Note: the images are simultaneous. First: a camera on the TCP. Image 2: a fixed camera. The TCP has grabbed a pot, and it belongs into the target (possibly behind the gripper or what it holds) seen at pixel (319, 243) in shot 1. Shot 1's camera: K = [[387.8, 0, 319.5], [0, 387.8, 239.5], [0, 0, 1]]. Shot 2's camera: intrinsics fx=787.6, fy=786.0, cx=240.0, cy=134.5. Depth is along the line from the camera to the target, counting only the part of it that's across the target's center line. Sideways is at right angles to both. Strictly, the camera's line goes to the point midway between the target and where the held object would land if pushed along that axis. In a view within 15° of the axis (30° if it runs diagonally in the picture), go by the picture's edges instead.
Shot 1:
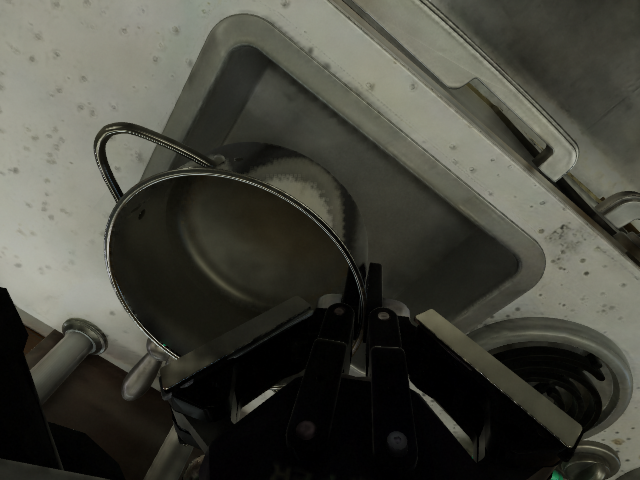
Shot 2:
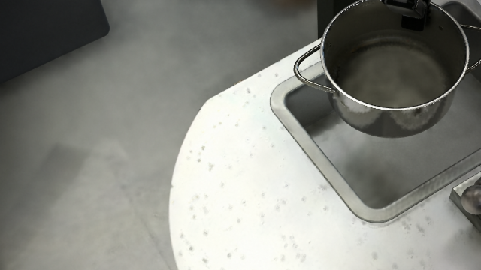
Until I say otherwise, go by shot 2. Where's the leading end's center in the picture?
[389, 88]
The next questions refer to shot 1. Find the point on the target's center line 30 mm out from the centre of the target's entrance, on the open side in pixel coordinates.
[310, 267]
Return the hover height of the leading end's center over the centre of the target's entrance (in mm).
33 mm
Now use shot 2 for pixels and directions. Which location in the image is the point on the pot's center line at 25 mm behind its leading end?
[391, 73]
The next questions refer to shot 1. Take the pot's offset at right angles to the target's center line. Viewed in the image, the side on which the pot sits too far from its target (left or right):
Left
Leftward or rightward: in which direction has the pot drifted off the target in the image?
Leftward
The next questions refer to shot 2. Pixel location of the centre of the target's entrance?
[418, 97]
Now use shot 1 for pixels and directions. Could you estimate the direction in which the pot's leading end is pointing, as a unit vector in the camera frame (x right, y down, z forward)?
[0.21, -0.51, 0.84]
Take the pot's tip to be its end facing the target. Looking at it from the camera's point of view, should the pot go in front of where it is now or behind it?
behind
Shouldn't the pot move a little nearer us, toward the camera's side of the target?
No
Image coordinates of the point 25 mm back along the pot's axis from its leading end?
[257, 256]
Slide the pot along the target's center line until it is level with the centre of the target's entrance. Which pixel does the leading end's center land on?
[286, 209]
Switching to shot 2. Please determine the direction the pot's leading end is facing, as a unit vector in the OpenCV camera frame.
[0.10, 0.52, 0.85]
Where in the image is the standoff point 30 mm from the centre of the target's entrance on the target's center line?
[421, 79]
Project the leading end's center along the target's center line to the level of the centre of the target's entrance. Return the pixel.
[387, 108]
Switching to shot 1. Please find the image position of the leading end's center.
[271, 233]
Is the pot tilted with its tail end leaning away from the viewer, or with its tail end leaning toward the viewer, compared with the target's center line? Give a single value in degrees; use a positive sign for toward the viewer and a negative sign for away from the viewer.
-1
